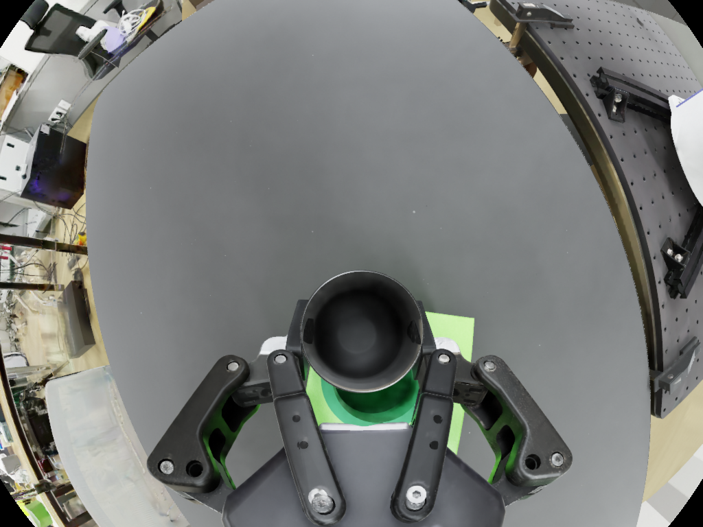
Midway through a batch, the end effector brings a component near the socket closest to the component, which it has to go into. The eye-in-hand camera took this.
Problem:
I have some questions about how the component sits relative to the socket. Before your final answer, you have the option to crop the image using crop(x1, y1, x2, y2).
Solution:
crop(190, 200, 500, 510)
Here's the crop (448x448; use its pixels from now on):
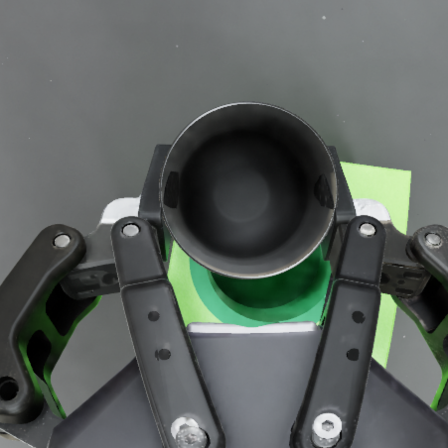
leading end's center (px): [241, 194]
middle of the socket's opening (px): [273, 257]
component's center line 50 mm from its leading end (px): [249, 189]
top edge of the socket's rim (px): [272, 192]
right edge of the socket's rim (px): [338, 254]
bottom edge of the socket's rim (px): [273, 322]
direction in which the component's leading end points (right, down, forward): [-0.03, 0.28, 0.96]
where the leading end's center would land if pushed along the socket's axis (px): [241, 195]
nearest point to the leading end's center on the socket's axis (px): [274, 258]
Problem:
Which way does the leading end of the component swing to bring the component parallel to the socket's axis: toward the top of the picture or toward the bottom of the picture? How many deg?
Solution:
down, 3 deg
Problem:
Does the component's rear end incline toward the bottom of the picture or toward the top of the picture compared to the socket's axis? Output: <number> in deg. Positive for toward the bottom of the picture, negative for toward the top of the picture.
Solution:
3
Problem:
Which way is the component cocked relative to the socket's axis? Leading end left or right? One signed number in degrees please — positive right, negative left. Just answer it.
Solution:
1
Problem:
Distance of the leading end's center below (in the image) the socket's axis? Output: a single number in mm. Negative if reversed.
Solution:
-27.0
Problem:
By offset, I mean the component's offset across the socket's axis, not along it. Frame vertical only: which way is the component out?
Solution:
Toward the top
